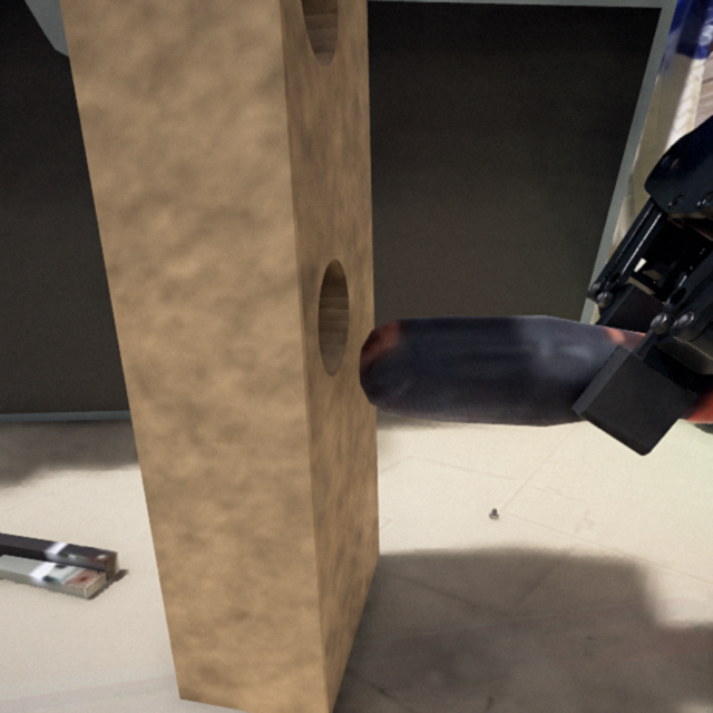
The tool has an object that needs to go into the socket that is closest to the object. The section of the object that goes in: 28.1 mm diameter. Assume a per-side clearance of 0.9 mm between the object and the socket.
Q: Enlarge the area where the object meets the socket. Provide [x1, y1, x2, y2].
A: [240, 110, 630, 500]
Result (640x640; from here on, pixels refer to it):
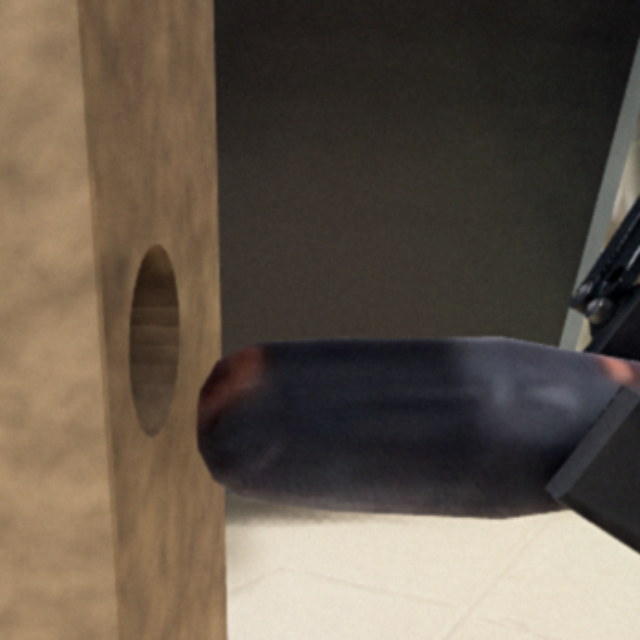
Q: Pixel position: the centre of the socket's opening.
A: [156, 340]
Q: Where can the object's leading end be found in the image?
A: [197, 420]
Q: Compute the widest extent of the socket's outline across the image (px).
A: 193
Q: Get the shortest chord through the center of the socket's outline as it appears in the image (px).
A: 51
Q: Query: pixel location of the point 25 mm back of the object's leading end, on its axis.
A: [353, 424]
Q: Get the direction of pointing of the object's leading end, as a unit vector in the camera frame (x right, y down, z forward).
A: [-0.99, -0.02, 0.10]
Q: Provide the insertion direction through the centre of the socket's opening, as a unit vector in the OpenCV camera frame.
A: [-0.97, -0.05, 0.22]
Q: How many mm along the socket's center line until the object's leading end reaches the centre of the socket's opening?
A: 5.2 mm
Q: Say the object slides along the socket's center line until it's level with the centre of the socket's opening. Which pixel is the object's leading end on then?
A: [165, 419]
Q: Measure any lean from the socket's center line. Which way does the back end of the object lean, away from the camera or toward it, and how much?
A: Away from the camera, 7 degrees.
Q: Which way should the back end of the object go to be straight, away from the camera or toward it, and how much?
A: Toward the camera, 7 degrees.
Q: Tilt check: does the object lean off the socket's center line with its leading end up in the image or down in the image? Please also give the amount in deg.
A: 1° down
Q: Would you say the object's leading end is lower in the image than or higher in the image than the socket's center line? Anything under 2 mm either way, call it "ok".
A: Lower
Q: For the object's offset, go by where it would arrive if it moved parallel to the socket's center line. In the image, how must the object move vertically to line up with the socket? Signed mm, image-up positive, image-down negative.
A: +12.3 mm
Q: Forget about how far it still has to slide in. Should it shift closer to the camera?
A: Yes
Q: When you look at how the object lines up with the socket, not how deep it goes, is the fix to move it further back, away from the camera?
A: No
